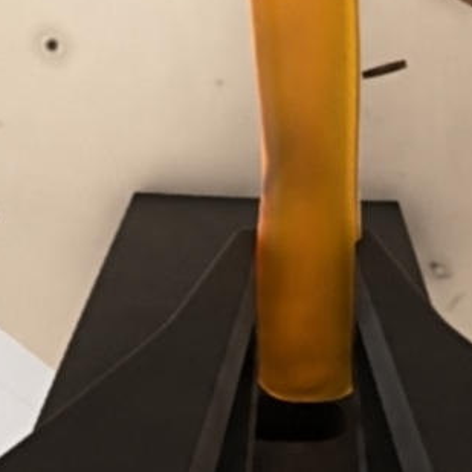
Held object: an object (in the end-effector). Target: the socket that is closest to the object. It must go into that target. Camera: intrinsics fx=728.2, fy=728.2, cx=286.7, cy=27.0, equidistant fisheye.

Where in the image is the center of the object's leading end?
(308, 391)
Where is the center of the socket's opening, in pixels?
(288, 418)
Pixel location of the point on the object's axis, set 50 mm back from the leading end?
(306, 119)
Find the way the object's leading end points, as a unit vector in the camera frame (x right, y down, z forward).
[0.02, 0.97, 0.22]
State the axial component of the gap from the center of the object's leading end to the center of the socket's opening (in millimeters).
5 mm
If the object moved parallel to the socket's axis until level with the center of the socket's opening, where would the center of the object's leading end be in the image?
(307, 411)
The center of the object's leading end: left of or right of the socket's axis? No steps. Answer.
right
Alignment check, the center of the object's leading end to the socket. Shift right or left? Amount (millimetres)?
left, 3 mm
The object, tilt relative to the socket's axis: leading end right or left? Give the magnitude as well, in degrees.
right, 3°
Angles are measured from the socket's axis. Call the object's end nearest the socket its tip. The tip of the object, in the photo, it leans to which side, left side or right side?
right
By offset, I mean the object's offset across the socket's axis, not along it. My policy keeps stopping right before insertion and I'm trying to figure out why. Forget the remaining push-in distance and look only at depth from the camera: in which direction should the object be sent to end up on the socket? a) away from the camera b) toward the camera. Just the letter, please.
b
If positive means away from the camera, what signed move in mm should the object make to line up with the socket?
-2 mm
